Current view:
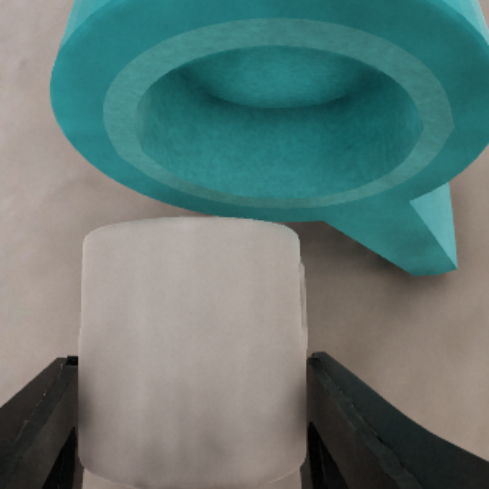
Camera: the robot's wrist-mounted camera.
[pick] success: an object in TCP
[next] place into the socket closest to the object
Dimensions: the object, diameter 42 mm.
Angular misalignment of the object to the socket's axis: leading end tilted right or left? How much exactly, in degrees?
left, 6°
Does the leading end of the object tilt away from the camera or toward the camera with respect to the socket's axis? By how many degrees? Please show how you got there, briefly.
If it were straight, the object would be seen about 72° from end-on
It's seen about 79° from end-on
Its rear end leans 79 - 72 = 7° away from the camera, so its leading end points toward the camera
Final answer: toward, 7°
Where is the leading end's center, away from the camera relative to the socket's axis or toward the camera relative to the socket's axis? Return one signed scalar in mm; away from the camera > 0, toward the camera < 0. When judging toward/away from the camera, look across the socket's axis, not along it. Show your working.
Leading end at [191, 240], socket at [276, 140]
Gap along the axis ≈ 9.4 mm
Pushed straight in, it lands at [195, 195]
Its miss has a component of 59.6 px away from the camera
Scale that way ≈ 2.5 px/mm
Offset = 59.6 / 2.5 = 23.8 mm
Final answer: 23.8
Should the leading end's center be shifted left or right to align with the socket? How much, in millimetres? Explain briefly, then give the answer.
Leading end at [191, 240], socket at [276, 140]
Gap along the axis ≈ 9.4 mm
Pushed straight in, it lands at [195, 195]
Its miss has a component of 76.4 px left
Scale that way ≈ 5.58 px/mm
Offset = 76.4 / 5.58 = 13.7 mm
Final answer: right, 13.7 mm
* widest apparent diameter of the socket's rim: 286 px
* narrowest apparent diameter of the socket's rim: 152 px
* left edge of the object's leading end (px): [86, 241]
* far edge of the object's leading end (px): [194, 256]
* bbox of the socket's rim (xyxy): [134, 46, 420, 198]
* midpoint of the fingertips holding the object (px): [192, 382]
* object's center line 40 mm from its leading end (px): [192, 446]
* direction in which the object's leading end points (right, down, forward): [0.00, -0.95, 0.32]
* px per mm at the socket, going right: 6.3
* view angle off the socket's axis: 60°
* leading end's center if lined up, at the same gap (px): [275, 195]
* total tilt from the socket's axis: 10°
